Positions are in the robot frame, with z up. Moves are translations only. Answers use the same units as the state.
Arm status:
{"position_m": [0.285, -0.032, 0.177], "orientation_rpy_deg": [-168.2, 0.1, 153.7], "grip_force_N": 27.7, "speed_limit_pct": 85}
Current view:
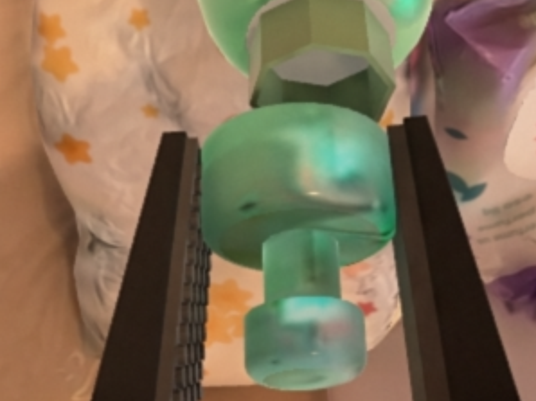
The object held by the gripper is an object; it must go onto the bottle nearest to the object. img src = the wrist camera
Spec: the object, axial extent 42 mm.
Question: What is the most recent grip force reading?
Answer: 27.7 N
